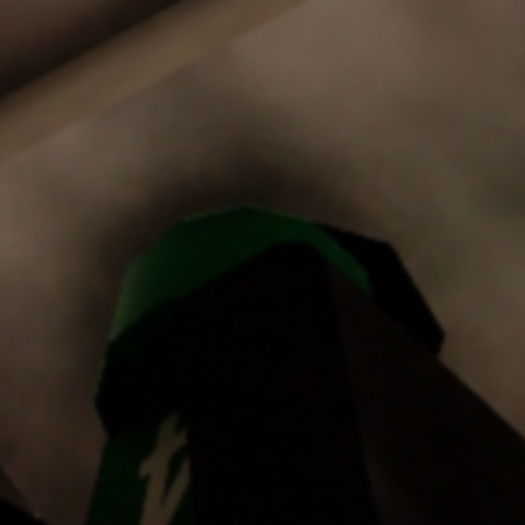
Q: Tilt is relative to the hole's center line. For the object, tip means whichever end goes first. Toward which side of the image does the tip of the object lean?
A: Left

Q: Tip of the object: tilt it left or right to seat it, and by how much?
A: Right by 6°

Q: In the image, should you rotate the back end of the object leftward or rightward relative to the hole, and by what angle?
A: Leftward, 6°

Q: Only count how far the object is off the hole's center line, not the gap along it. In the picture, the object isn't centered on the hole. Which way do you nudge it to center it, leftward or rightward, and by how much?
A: Rightward, 3.7 mm

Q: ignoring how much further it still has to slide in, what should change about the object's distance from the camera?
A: make it farther
